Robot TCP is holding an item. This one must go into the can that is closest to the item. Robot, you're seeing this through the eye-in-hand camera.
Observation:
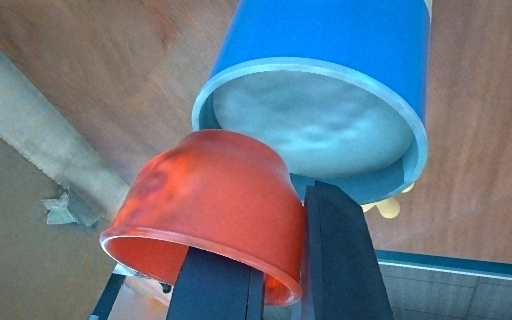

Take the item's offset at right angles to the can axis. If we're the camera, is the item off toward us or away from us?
toward us
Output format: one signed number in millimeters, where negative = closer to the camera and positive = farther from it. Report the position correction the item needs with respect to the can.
2
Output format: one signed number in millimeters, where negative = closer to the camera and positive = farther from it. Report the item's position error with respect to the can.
-2
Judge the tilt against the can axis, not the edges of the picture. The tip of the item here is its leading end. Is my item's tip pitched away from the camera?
No.
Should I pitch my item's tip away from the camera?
Yes.
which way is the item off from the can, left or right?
left
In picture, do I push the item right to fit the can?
Yes
